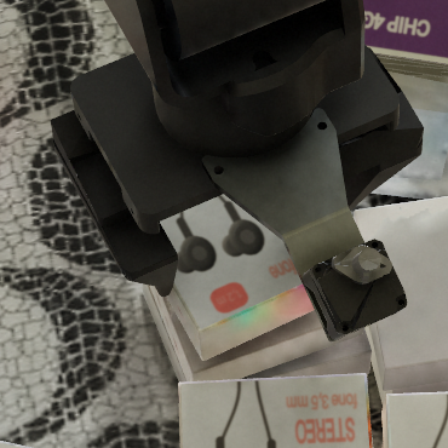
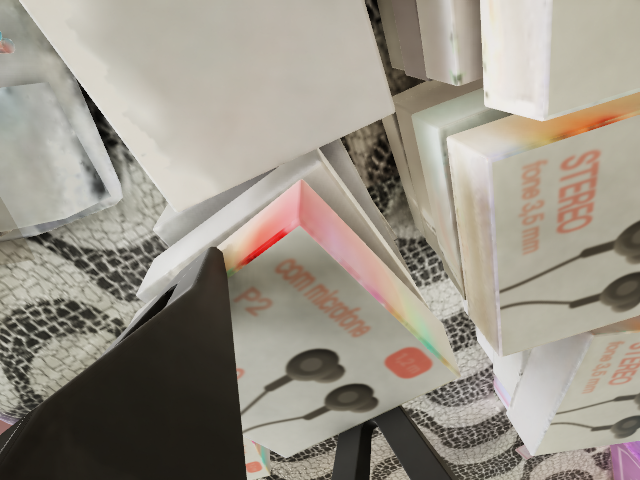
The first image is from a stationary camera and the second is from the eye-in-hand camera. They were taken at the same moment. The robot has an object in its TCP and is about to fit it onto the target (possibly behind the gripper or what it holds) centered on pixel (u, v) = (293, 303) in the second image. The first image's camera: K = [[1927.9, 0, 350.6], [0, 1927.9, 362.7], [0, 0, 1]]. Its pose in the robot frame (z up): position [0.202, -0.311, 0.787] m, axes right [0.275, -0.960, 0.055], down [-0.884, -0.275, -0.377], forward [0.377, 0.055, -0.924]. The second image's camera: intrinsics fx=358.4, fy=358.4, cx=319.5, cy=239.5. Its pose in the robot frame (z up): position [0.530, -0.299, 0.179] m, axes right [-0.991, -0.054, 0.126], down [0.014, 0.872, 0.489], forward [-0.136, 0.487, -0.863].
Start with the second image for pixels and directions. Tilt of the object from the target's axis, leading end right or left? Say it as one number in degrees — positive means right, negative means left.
6.1
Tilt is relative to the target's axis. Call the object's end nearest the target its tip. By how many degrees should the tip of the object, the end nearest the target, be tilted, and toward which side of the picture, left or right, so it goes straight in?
6.1° to the left
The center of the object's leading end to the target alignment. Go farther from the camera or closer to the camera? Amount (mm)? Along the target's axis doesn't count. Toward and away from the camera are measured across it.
0 mm
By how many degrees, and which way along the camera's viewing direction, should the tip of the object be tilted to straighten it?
4.5° away from the camera
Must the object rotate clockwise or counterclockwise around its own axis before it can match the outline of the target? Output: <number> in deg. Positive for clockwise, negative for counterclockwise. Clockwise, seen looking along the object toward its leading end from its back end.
5.7
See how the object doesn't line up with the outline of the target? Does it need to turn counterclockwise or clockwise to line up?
clockwise
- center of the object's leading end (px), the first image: [245, 252]
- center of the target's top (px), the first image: [246, 260]
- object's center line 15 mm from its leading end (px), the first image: [244, 232]
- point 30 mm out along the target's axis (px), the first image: [246, 228]
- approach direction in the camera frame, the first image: [-0.05, 0.38, 0.92]
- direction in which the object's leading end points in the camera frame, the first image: [0.00, 0.49, 0.87]
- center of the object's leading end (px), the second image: [294, 317]
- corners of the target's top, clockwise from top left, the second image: [135, 296], [320, 161], [428, 308], [274, 399]
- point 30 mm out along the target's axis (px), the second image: [299, 369]
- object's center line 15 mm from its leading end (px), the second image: [292, 352]
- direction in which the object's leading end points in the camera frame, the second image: [-0.02, -0.56, 0.83]
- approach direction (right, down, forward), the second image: [-0.13, -0.49, 0.86]
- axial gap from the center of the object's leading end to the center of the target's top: 7 mm
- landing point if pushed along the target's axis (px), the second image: [293, 303]
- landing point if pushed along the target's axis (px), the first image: [245, 260]
